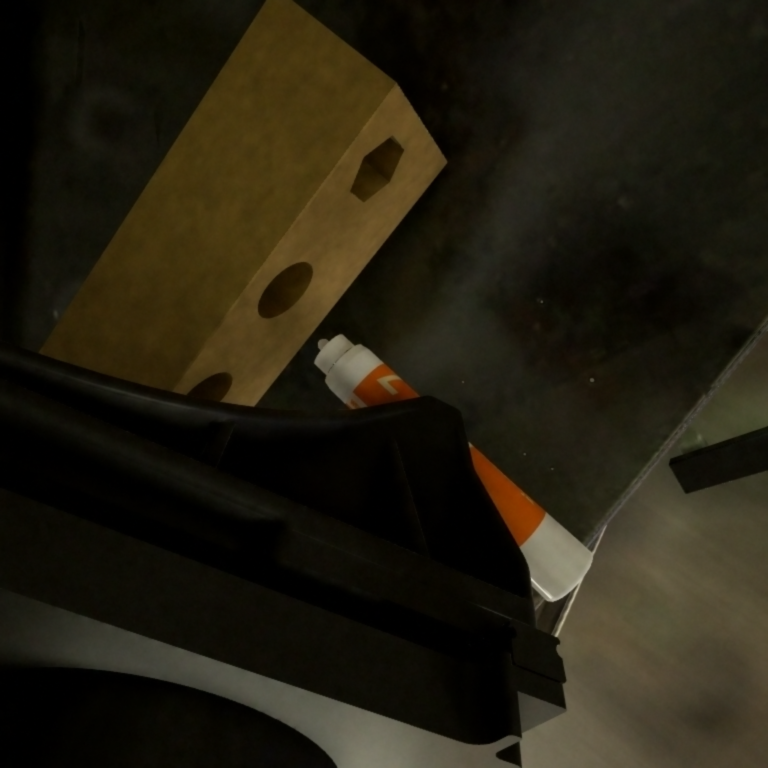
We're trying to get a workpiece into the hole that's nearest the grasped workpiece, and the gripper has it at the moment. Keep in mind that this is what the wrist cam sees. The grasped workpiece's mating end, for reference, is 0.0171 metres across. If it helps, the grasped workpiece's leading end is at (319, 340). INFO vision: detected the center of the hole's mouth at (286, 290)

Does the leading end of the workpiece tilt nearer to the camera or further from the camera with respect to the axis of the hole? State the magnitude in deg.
nearer, 4°

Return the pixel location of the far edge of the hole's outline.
(296, 301)

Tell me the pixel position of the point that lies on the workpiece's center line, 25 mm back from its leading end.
(377, 395)

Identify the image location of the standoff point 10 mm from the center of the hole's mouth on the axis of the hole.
(307, 311)

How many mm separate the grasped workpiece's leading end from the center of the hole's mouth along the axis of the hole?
19.7 mm

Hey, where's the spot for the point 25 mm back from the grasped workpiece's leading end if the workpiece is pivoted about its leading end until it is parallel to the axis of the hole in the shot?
(376, 395)

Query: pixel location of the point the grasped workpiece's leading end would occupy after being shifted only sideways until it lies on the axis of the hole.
(328, 331)

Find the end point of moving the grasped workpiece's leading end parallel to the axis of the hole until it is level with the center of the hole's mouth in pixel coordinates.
(277, 299)

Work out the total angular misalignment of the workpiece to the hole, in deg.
4°
